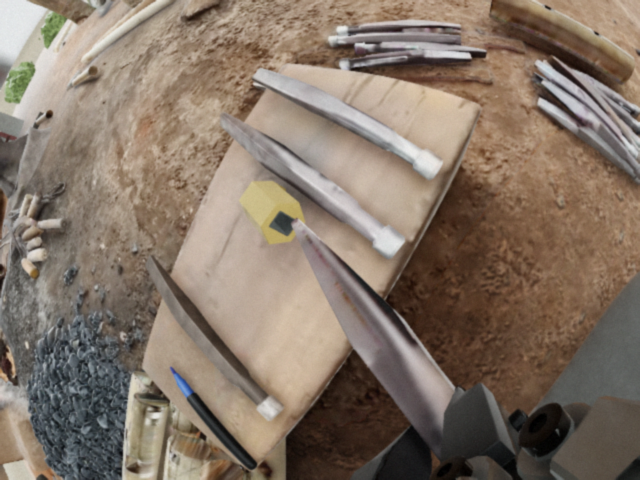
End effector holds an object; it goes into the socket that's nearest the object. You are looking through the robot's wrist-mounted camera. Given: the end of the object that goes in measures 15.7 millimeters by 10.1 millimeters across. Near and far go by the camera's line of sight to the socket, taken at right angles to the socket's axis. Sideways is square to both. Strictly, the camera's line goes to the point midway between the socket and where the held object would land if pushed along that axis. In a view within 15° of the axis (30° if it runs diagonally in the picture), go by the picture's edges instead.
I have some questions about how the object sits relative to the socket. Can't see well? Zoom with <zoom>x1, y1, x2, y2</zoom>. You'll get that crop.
<zoom>240, 150, 380, 290</zoom>
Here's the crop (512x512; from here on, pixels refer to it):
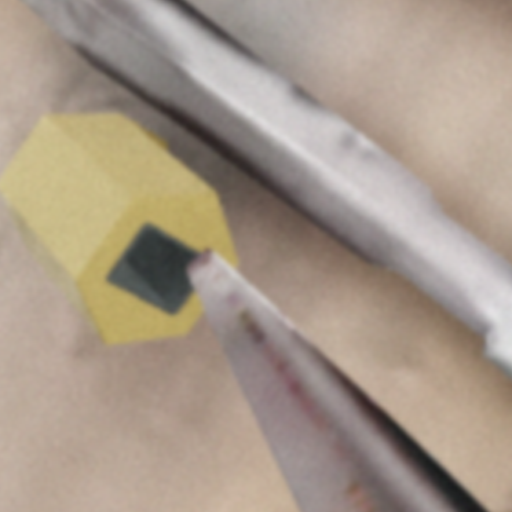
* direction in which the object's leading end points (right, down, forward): [-0.40, -0.51, 0.76]
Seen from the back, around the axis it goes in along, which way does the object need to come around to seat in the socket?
Counterclockwise
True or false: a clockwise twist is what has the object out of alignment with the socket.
True
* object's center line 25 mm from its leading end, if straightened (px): (308, 362)
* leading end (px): (221, 281)
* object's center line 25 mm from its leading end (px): (281, 362)
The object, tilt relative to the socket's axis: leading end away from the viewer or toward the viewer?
away
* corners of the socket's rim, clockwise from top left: (148, 227), (208, 263), (173, 311), (111, 278)
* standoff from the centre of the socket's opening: 19.4 mm
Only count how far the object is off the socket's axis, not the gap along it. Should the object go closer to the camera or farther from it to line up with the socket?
Farther
